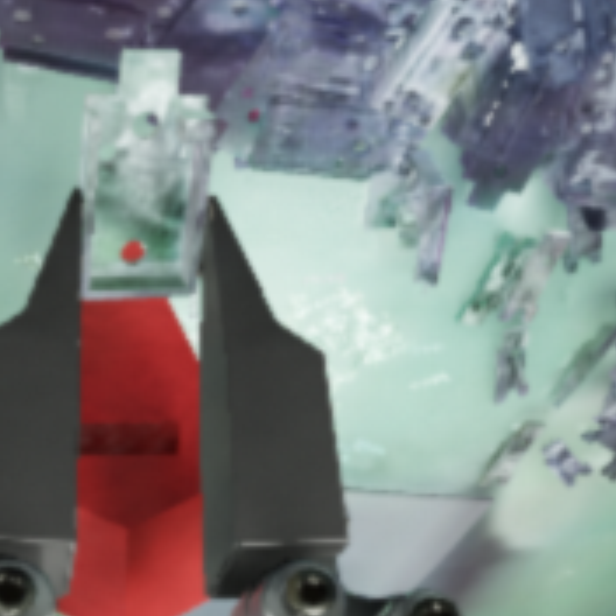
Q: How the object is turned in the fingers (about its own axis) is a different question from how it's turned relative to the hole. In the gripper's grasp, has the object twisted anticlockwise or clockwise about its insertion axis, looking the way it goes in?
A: Anticlockwise
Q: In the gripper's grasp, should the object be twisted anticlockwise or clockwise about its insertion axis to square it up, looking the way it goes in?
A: Clockwise
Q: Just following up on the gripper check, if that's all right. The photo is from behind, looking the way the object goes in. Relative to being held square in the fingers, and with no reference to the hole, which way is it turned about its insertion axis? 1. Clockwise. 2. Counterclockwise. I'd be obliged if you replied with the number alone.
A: 2
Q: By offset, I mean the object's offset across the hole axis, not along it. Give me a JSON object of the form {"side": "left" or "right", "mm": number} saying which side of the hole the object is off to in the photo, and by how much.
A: {"side": "right", "mm": 0.9}
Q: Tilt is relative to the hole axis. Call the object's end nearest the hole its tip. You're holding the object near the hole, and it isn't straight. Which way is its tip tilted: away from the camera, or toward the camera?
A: toward
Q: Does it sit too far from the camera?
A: Yes.
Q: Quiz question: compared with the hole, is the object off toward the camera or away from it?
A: Away from it
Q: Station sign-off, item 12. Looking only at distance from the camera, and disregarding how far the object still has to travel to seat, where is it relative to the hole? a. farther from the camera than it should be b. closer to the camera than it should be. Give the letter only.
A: a
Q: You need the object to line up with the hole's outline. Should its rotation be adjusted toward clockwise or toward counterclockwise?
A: It should be adjusted toward clockwise.
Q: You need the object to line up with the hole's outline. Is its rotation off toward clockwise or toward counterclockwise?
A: It's off toward counterclockwise.
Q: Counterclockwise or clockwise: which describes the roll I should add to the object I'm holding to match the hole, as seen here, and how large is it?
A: Clockwise, 10.1°.
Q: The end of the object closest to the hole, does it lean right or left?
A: It leans left.
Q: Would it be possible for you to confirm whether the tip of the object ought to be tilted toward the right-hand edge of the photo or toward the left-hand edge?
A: It ought to be tilted toward the right-hand edge.
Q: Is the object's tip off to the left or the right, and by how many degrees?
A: The left, 3.3°
